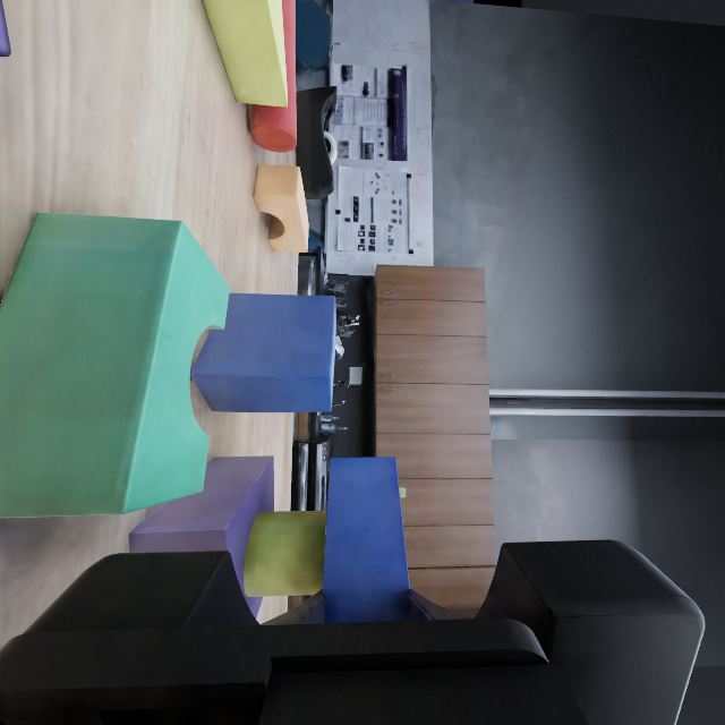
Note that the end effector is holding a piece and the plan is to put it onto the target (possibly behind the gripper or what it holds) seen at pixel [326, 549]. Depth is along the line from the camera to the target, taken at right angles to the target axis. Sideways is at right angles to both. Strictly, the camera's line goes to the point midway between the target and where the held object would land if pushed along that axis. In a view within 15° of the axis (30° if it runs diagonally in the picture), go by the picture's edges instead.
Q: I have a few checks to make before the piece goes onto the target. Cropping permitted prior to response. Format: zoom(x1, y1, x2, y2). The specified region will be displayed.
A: zoom(170, 425, 470, 725)
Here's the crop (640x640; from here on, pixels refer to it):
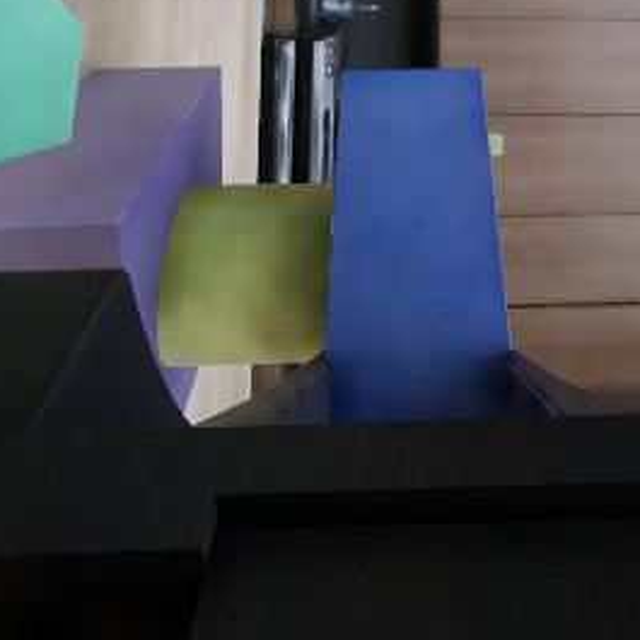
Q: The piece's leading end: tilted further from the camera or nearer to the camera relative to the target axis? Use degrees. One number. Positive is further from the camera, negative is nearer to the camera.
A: 3
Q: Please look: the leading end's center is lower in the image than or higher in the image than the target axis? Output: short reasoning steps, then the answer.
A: Leading end at [344, 272], target at [333, 266]
Gap along the axis ≈ 2.8 mm
Pushed straight on, it lands at [334, 273]
Its miss has a component of 6.9 px toward the bottom of the picture
Scale that way ≈ 4.61 px/mm
Offset = 6.9 / 4.61 = 1.5 mm
So: lower
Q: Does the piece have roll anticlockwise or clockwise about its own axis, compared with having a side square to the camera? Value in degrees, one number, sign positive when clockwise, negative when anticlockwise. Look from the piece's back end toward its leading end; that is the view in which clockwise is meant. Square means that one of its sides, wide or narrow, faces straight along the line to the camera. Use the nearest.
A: 11
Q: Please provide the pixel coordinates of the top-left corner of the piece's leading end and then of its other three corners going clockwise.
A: [340, 66], [359, 169], [349, 474], [316, 477]
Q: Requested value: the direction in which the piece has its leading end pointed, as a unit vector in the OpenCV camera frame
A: [-1.00, 0.02, -0.01]
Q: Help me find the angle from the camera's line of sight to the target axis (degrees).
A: 87°
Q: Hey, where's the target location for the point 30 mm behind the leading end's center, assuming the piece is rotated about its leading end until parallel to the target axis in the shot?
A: [459, 269]
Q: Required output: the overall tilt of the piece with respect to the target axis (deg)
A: 3°
